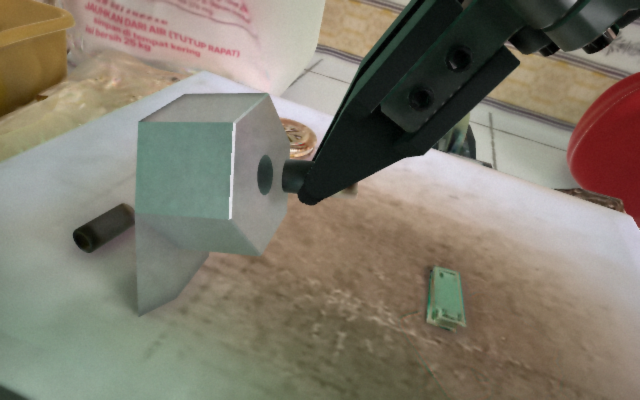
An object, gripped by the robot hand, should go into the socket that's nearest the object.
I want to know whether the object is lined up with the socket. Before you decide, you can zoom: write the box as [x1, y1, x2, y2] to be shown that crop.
[220, 80, 390, 250]
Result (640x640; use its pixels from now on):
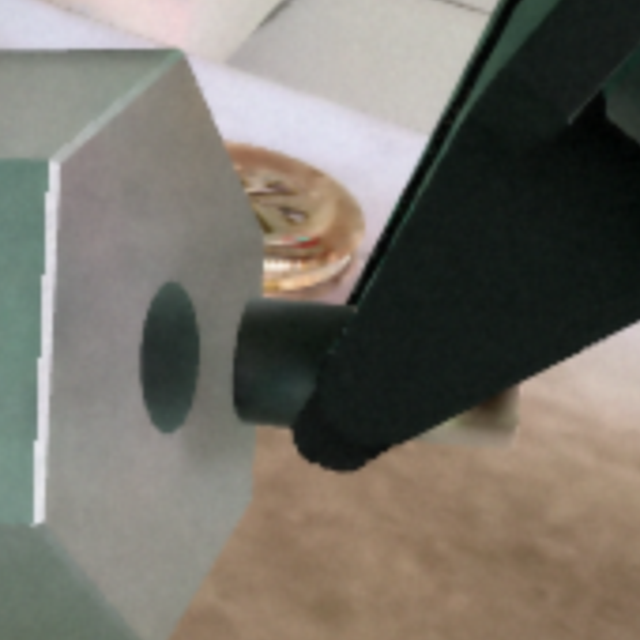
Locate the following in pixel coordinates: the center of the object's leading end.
[245, 360]
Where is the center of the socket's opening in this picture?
[171, 357]
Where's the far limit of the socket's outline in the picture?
[199, 359]
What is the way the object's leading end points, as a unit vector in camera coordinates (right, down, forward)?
[-0.99, -0.10, 0.11]
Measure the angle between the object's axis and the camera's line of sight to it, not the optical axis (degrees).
79.0°
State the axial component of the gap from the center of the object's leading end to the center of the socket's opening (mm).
5.9 mm
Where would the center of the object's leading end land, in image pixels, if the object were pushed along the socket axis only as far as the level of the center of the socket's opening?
[172, 356]
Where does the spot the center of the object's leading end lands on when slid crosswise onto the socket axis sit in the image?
[244, 361]
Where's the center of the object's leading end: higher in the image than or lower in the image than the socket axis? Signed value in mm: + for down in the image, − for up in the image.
-0.1
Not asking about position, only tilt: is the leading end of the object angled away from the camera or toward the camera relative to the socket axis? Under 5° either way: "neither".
Toward
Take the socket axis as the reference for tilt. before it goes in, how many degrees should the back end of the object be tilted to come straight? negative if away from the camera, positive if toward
+9.0°
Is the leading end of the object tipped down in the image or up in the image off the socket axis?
Up
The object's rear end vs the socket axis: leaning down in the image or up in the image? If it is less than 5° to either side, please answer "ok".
ok
